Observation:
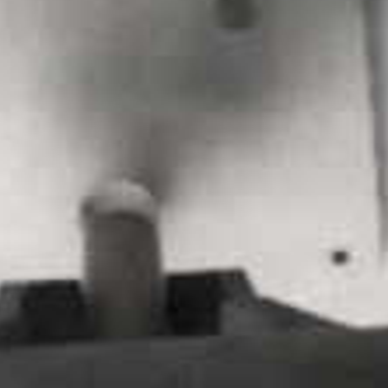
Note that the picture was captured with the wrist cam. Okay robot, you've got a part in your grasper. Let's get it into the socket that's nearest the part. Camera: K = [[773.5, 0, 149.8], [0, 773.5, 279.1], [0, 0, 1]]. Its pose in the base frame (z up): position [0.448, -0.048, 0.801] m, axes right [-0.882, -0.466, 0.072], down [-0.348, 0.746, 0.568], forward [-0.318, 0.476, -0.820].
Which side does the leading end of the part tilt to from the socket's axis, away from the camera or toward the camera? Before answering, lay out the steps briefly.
Leading end at (121, 240)
30 mm back along its center line: (126, 336)
If it were straight, that would be at (128, 330)
The difference has a component of 5.6 px away from the camera
At about 4.42 px/mm, that's 5.6 / 4.42 = 1.3 mm
Its back end leans asin(1.3 / 30) = 2° that way, so its leading end points toward the camera
Answer: Toward
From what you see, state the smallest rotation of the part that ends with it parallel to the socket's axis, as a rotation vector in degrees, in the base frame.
[2, 1, 0]
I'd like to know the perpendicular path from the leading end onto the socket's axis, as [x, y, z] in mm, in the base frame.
[0.8, -1.4, 0.0]
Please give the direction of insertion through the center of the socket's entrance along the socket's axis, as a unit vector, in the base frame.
[0.00, 0.00, -1.00]
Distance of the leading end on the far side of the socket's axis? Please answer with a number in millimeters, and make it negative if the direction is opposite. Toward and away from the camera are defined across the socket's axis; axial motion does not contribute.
1.6
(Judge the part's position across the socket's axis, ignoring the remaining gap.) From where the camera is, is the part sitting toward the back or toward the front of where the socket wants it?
back
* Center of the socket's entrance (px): (119, 218)
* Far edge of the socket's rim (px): (122, 252)
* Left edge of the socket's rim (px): (79, 221)
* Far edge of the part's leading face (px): (123, 271)
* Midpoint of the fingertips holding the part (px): (124, 309)
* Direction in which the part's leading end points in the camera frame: [-0.06, -0.60, 0.80]
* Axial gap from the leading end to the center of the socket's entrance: 6.7 mm
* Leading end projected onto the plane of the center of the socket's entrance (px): (120, 224)
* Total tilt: 3°
